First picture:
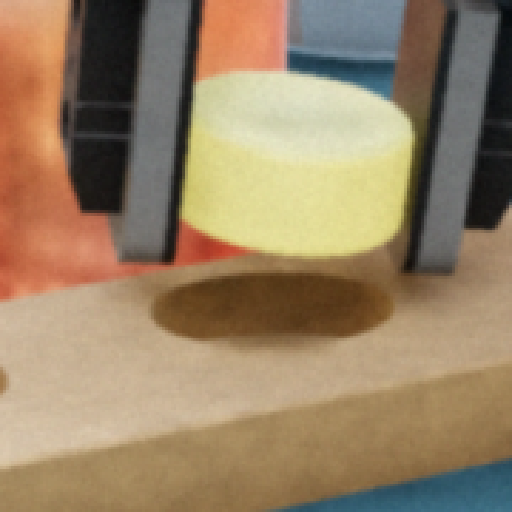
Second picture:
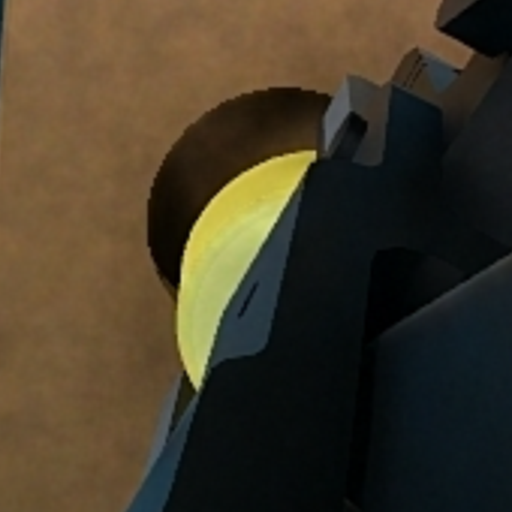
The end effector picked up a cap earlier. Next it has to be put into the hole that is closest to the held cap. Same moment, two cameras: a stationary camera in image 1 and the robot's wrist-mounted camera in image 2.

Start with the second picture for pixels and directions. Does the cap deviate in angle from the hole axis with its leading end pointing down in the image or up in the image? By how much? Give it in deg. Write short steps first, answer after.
Leading end at (318, 277)
10 mm back along its center line: (323, 314)
If it were straight, that would be at (339, 308)
The difference has a component of 6.2 px down in the image
At about 9.46 px/mm, that's 6.2 / 9.46 = 0.7 mm
Its rear end leans asin(0.7 / 10) = 4° that way, so its leading end points up in the image
Answer: up, 4 deg
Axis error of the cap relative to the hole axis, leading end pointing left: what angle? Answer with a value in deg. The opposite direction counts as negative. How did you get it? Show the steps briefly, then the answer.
Leading end at (318, 277)
10 mm back along its center line: (323, 314)
If it were straight, that would be at (339, 308)
The difference has a component of 15.5 px left
At about 9.71 px/mm, that's 15.5 / 9.71 = 1.6 mm
Its rear end leans asin(1.6 / 10) = 9° that way, so its leading end points right
Answer: -9
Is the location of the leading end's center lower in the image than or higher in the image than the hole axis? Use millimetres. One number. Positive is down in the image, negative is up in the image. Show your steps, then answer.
Leading end at (318, 277), hole at (280, 219)
Gap along the axis ≈ 11.1 mm
Pushed straight in, it lands at (297, 247)
Its miss has a component of 29.4 px down in the image
Scale that way ≈ 8.44 px/mm
Offset = 29.4 / 8.44 = 3.5 mm
Answer: 3.5
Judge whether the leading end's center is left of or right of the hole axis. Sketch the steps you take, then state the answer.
Leading end at (318, 277), hole at (280, 219)
Gap along the axis ≈ 11.1 mm
Pushed straight in, it lands at (297, 247)
Its miss has a component of 17.6 px right
Scale that way ≈ 8.61 px/mm
Offset = 17.6 / 8.61 = 2.0 mm
Answer: right
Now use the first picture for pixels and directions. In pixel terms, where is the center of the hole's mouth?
(272, 308)
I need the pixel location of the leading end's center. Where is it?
(283, 213)
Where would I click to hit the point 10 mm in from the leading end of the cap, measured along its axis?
(293, 138)
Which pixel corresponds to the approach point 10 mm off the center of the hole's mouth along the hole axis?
(270, 231)
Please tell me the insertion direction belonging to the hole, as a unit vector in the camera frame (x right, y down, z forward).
[0.02, 0.95, 0.32]
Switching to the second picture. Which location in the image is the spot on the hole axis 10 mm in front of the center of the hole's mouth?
(297, 244)
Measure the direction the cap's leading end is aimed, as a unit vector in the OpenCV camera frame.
[-0.02, -0.25, 0.97]
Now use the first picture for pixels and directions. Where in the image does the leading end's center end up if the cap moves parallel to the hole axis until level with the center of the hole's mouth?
(284, 299)
